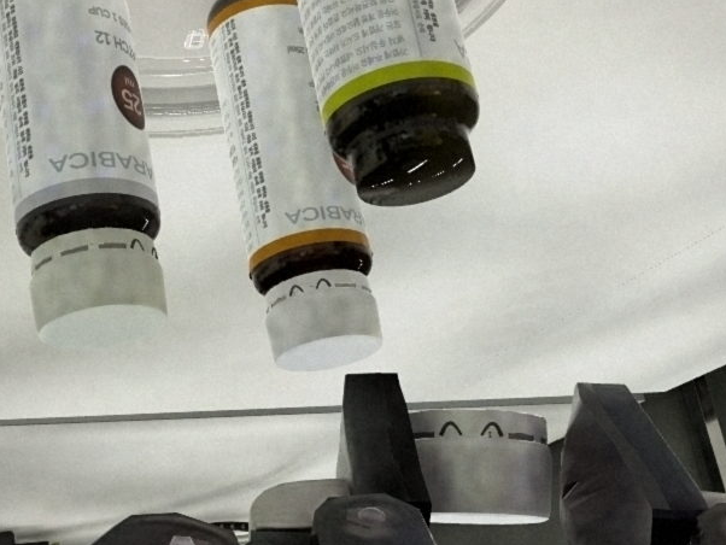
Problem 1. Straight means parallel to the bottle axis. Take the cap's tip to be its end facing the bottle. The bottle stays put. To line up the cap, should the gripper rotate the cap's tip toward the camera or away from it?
Rotate the tip 4° away from the camera.
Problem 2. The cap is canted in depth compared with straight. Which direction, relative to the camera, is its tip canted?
Toward the camera
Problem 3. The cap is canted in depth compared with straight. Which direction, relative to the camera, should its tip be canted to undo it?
Away from the camera
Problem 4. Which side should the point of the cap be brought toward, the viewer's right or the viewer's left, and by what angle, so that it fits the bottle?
The viewer's left, 13°
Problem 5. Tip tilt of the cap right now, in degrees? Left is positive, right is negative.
-13°
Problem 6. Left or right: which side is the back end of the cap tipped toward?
Left
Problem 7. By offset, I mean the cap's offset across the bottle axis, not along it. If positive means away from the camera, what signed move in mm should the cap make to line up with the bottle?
+6.1 mm
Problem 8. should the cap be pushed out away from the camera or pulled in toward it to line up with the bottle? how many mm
pushed out away from the camera, 6.1 mm
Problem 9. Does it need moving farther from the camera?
Yes.
